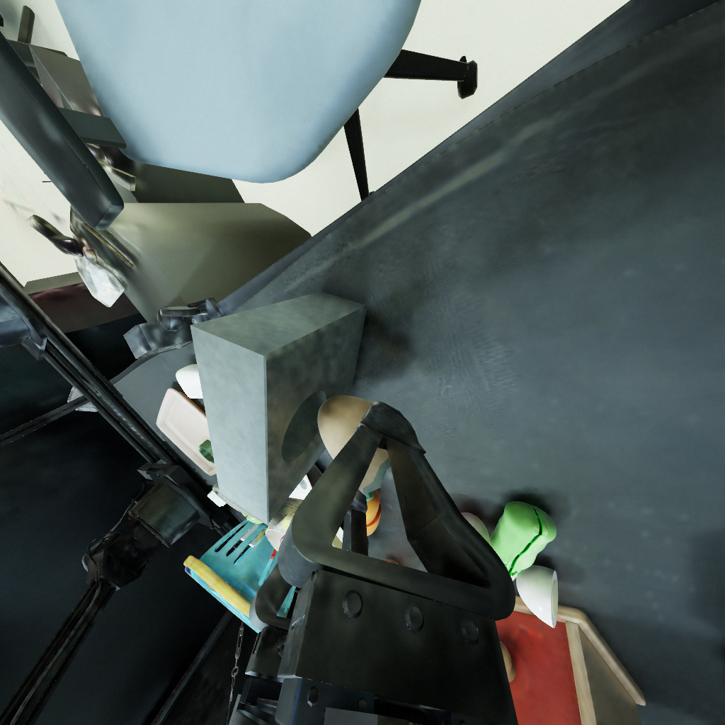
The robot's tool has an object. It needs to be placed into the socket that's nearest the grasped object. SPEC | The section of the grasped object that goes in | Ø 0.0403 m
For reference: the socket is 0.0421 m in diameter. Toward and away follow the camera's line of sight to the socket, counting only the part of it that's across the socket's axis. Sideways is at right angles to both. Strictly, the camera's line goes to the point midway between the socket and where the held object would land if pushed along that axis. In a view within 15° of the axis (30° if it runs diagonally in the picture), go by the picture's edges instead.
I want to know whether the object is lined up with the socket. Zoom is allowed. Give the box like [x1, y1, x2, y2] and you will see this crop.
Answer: [220, 300, 420, 500]
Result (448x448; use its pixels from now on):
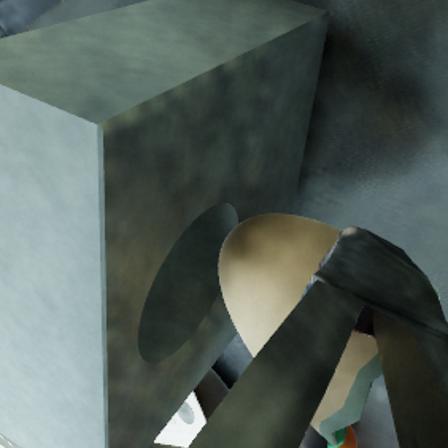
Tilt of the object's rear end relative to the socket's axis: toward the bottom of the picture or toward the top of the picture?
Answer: down
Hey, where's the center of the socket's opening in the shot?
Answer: [194, 281]
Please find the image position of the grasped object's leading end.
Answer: [232, 232]
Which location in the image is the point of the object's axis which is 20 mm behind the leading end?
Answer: [289, 281]
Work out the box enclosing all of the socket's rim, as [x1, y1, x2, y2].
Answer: [137, 203, 238, 363]
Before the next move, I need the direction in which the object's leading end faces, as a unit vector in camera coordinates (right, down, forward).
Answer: [-0.77, -0.57, 0.28]
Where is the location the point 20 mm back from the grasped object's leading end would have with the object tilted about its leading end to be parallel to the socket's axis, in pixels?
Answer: [299, 263]
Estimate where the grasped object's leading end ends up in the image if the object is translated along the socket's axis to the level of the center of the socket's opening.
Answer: [224, 229]
